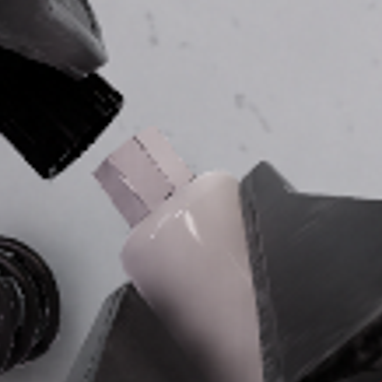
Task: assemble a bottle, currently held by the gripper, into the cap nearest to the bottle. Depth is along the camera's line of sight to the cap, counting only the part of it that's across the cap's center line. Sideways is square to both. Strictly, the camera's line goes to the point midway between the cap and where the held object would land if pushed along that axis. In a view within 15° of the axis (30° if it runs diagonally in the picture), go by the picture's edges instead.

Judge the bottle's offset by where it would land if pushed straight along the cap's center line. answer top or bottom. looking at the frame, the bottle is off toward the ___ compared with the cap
top
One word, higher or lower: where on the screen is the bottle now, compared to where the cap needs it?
higher
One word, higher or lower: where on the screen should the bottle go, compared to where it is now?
lower
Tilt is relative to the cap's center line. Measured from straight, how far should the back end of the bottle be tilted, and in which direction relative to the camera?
5°, away from the camera
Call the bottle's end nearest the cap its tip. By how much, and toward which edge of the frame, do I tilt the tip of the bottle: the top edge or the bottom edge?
8° toward the bottom edge
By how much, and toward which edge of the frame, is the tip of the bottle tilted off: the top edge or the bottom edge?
8° toward the top edge
